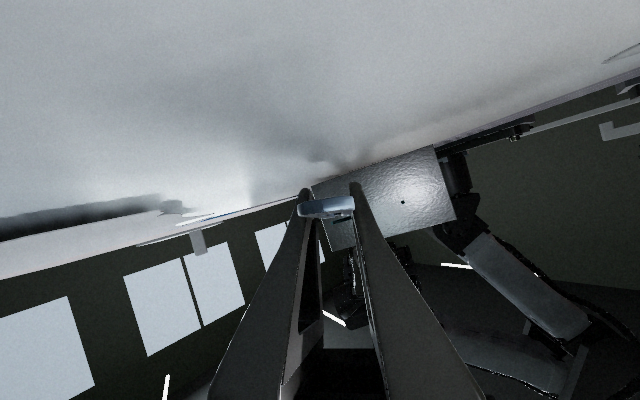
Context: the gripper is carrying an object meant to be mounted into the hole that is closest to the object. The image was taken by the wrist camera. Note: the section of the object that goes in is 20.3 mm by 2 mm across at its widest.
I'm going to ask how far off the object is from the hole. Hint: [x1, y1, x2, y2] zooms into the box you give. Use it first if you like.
[290, 170, 390, 270]
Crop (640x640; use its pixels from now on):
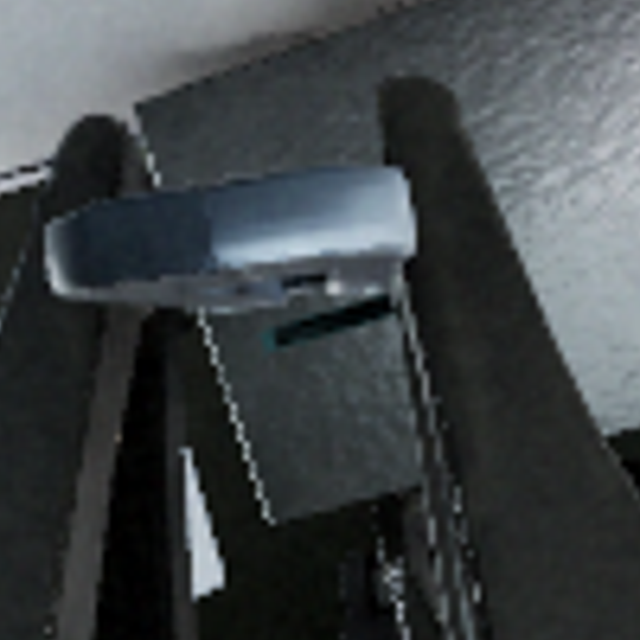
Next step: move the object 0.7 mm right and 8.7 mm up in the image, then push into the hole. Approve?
Not yet. That move goes the wrong way. Tilt the object's back end 3° left and 10° down in the image, pivoting on its leading end. Roll it 9° counterclockwise, as seen from its back end. Move the object 0.7 mm right and 8.7 mm down in the image. Then push it straight in.
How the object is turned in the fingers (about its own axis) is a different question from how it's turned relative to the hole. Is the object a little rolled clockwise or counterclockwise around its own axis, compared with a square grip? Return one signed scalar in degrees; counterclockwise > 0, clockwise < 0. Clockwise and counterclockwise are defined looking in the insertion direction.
3
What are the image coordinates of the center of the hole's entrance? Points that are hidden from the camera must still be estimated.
(338, 320)
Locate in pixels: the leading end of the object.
(320, 286)
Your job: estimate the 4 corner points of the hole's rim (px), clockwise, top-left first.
(272, 329), (399, 291), (405, 310), (278, 348)
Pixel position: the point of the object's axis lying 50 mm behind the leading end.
(296, 273)
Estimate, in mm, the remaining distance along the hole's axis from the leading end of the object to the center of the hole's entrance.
Hard to tell from nearly end-on: probably 4 to 26 mm. A look from the side would help.
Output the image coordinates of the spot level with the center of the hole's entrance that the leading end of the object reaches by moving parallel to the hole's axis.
(334, 266)
